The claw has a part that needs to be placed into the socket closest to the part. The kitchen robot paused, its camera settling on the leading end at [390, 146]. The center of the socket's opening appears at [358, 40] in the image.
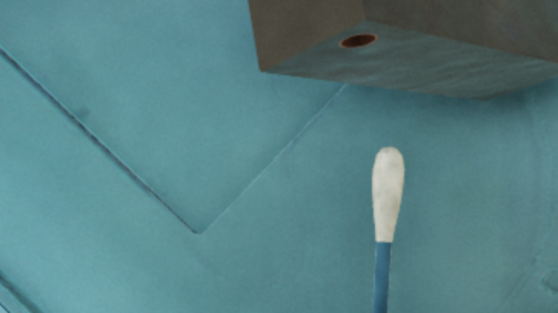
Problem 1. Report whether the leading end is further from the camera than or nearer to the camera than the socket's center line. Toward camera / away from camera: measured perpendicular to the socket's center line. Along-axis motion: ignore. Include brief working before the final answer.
Leading end at [390, 146], socket at [358, 40]
Gap along the axis ≈ 18.1 mm
Pushed straight in, it lands at [368, 34]
Its miss has a component of 4.2 px nearer to the camera
Scale that way ≈ 2.09 px/mm
Offset = 4.2 / 2.09 = 2.0 mm
Answer: Nearer

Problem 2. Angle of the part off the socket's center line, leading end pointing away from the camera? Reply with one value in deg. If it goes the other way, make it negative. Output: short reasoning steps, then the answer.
If it were straight, the part would be seen about 80° from end-on
It's seen about 78° from end-on
Its tail end leans 80 - 78 = 2° nearer to the camera, so its leading end points further from the camera
Answer: 2

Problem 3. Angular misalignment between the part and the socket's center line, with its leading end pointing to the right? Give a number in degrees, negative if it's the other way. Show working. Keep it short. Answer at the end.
Leading end at [390, 146]
20 mm back along its center line: [381, 279]
If it were straight, that would be at [415, 277]
The difference has a component of 33.2 px to the left
At about 6.81 px/mm, that's 33.2 / 6.81 = 4.9 mm
Its tail end leans asin(4.9 / 20) = 14° that way, so its leading end points to the right
Answer: 14

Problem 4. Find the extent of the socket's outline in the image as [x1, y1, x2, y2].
[341, 34, 375, 47]

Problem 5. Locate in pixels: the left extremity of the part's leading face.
[376, 146]

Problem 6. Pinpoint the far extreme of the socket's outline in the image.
[359, 46]

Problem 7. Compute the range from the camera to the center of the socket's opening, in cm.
12.2 cm

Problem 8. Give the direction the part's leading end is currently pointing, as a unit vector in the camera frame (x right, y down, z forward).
[0.07, -0.98, 0.17]

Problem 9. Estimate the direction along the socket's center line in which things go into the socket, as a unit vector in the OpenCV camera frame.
[-0.18, -0.97, 0.16]

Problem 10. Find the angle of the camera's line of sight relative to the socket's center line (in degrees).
71
